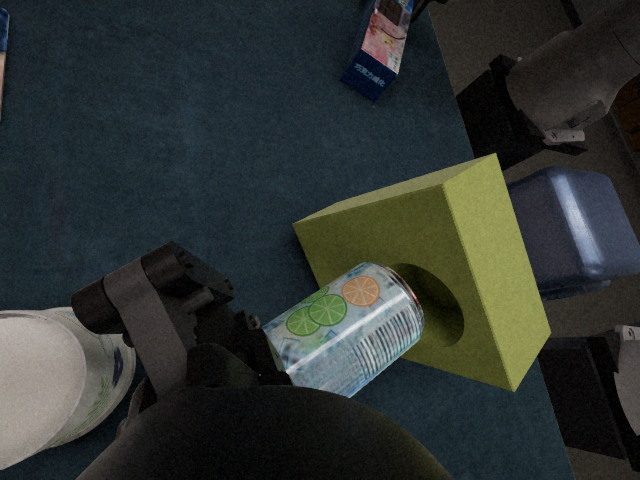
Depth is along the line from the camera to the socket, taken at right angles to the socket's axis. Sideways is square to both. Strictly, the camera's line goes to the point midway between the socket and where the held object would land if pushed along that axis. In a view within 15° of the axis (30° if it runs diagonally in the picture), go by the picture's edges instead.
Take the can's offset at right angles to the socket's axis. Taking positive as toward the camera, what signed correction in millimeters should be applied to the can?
+2.6 mm

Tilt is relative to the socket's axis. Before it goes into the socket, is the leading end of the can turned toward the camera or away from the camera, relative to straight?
toward

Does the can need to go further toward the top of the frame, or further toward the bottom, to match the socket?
Further toward the bottom

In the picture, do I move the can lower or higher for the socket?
Move it lower in the picture.

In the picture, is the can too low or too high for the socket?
It's too high in the picture.
